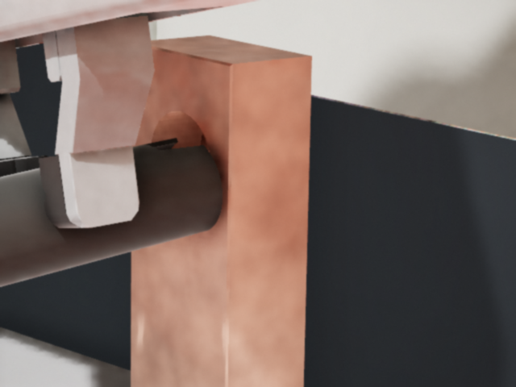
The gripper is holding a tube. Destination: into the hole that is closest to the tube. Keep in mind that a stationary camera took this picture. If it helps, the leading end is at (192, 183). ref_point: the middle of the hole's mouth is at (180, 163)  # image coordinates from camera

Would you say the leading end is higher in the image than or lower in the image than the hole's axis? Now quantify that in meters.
Lower, 0.006 m
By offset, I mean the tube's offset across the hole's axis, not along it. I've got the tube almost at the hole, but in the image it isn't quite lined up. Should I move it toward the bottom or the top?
top
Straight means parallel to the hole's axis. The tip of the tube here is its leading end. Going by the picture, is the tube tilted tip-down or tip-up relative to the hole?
tip-up
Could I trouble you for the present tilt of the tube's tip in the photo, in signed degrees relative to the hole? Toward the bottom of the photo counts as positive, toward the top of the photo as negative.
-5°
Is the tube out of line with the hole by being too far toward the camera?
Yes
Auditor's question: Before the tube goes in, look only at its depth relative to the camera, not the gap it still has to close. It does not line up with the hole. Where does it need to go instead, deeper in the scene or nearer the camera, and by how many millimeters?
Deeper in the scene, 6 mm
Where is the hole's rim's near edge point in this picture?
(210, 158)
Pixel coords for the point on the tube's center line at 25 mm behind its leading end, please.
(114, 203)
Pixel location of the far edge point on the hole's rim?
(151, 167)
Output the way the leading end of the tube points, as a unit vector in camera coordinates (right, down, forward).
[0.77, -0.20, 0.60]
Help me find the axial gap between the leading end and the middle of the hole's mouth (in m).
0.001 m
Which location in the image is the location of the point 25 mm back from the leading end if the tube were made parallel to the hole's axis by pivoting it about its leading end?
(112, 195)
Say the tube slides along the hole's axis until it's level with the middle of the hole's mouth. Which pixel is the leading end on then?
(196, 183)
